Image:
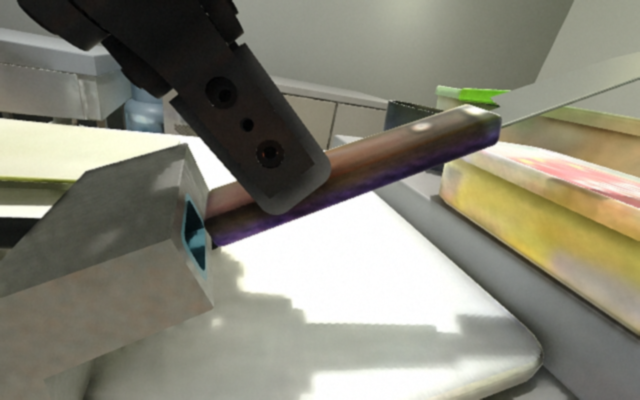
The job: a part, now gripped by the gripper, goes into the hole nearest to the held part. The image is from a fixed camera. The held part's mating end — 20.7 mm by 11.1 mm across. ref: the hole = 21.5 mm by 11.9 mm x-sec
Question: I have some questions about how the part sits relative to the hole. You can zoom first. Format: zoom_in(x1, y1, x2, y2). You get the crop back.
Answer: zoom_in(170, 60, 500, 390)
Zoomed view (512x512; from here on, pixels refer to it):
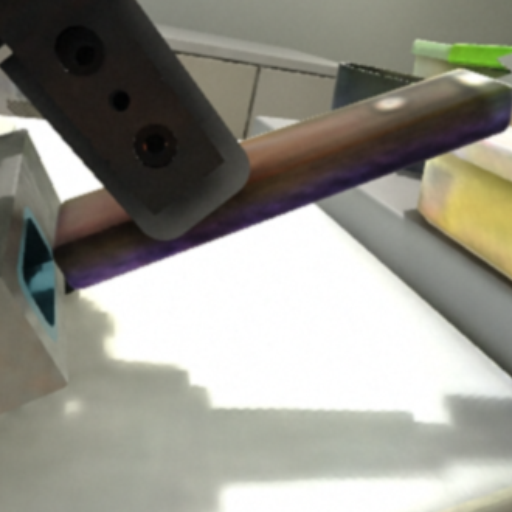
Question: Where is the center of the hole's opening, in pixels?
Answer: [40, 268]
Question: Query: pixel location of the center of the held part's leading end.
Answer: [62, 246]
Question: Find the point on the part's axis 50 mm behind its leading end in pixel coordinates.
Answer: [290, 165]
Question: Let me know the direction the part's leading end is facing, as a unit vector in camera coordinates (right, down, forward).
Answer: [-0.94, 0.34, -0.09]
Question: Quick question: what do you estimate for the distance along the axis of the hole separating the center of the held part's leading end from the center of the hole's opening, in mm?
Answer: 2.3 mm
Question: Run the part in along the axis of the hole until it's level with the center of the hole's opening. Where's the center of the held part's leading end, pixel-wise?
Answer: [51, 250]
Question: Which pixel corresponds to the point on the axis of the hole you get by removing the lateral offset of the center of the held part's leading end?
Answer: [53, 263]
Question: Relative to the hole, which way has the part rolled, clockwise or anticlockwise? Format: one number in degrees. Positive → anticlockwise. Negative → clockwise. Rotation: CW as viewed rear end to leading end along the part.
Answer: +2
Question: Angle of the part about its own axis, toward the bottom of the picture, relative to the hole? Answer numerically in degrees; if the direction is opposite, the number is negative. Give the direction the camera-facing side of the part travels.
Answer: +2
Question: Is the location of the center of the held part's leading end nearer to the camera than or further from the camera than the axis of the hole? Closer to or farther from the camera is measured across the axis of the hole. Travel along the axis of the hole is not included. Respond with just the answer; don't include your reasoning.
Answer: further
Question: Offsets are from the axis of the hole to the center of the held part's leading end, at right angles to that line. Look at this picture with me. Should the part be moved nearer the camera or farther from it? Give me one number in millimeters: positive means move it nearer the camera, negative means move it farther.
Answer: +13.0 mm
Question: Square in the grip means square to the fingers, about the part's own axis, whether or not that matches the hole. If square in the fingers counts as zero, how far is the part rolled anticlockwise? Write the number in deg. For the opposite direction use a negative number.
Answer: +20
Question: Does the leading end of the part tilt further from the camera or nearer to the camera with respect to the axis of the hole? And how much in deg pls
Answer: further, 6 degrees
